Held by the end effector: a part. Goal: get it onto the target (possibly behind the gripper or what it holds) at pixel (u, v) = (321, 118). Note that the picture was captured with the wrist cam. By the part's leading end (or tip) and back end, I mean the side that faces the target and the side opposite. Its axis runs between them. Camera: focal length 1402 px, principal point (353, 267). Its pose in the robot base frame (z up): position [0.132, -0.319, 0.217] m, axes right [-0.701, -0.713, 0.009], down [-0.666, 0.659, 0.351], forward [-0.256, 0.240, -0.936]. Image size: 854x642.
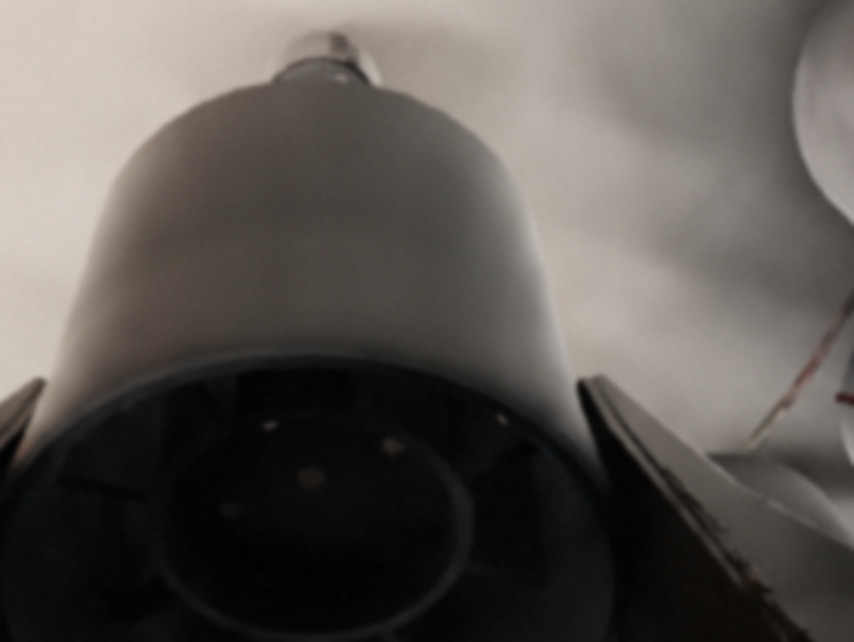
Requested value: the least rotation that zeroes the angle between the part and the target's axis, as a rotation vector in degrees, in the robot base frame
[10, 10, 0]
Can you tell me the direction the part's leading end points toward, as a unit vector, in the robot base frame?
[0.17, -0.17, -0.97]
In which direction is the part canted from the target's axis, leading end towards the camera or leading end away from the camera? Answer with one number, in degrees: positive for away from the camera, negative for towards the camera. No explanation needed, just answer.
-14
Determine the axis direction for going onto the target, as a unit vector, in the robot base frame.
[0.00, 0.00, -1.00]
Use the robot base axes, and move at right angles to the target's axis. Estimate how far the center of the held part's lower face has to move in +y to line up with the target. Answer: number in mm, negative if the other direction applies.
-6
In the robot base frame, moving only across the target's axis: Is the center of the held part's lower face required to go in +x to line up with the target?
Yes
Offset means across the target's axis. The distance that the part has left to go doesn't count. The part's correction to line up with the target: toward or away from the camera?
Toward
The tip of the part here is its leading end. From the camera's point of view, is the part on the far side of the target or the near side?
The far side
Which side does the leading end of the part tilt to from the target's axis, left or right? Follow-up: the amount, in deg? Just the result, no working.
Left, 1°
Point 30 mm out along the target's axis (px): (318, 179)
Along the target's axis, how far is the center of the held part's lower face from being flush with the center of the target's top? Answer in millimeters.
Can't tell exactly from nearly end-on: probably 40 to 61 mm. A look from the side would help.
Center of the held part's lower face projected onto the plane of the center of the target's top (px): (320, 171)
